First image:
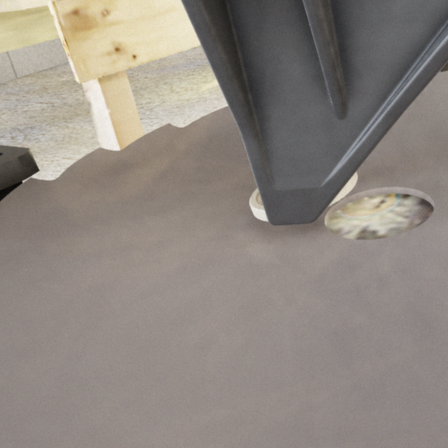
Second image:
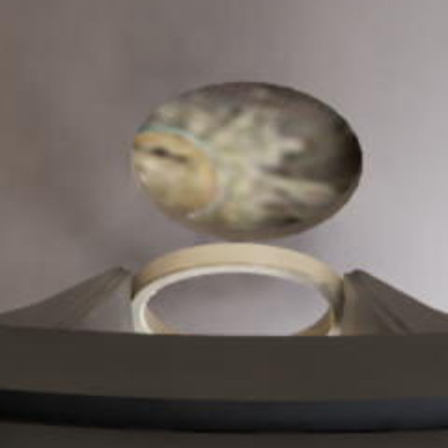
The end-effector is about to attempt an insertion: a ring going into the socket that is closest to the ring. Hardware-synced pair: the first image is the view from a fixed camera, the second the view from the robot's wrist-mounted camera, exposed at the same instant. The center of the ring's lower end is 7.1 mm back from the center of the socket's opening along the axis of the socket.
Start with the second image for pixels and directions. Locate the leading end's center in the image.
(237, 299)
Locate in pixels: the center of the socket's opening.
(246, 166)
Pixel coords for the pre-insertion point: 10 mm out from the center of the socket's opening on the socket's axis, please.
(244, 222)
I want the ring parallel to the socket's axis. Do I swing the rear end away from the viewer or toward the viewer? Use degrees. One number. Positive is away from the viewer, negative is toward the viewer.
-8
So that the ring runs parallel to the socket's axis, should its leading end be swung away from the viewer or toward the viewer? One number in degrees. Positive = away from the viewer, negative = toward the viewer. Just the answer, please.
8
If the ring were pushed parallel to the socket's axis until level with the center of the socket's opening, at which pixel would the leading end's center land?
(239, 261)
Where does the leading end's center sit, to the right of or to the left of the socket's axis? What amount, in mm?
Left, 0.5 mm
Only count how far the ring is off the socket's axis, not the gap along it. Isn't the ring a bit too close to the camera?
No
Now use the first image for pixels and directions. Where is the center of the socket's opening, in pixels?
(379, 211)
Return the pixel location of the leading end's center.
(305, 192)
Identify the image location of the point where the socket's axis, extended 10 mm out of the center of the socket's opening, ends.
(373, 178)
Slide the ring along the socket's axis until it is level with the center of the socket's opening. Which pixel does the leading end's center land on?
(310, 215)
